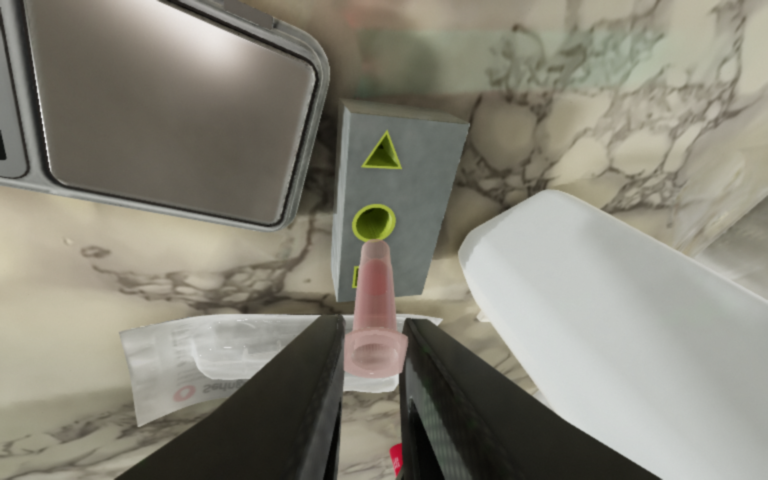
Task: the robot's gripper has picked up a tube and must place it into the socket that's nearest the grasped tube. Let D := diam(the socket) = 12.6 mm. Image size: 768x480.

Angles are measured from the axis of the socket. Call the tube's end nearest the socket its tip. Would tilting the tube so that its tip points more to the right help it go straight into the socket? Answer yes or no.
no
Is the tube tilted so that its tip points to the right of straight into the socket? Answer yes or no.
yes
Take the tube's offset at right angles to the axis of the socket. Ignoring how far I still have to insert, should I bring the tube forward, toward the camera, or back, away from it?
I should bring it back.
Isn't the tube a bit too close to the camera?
Yes
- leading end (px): (375, 250)
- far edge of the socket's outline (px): (379, 237)
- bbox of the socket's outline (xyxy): [356, 207, 391, 239]
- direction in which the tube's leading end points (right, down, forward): [-0.02, -0.58, 0.81]
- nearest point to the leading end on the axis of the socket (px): (390, 259)
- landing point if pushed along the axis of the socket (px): (361, 215)
